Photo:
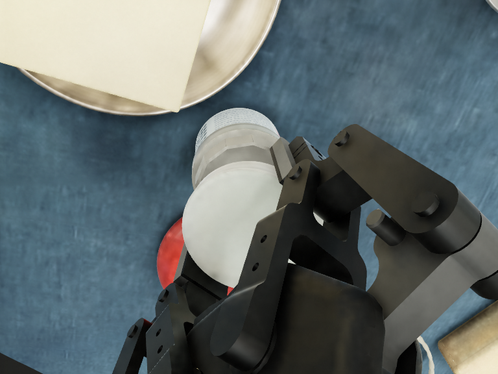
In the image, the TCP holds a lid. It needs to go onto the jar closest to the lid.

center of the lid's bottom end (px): (251, 222)
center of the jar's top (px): (245, 189)
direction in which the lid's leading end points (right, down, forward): [0.15, -0.35, 0.92]
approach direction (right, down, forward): [-0.10, -0.49, 0.87]
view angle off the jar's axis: 30°
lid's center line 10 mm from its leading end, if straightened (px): (253, 236)
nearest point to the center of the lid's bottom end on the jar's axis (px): (251, 219)
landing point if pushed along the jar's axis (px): (245, 191)

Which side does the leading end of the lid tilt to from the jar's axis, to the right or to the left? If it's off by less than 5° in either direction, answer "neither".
right

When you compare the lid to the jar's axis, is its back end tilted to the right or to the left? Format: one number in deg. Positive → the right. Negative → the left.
-13

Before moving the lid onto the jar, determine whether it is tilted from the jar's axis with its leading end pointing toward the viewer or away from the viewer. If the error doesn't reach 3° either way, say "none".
away

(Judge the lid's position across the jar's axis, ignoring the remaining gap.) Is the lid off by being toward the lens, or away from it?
Away from the lens, 1.2 mm.

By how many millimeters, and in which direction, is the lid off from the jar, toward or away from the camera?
1.2 mm away from the camera
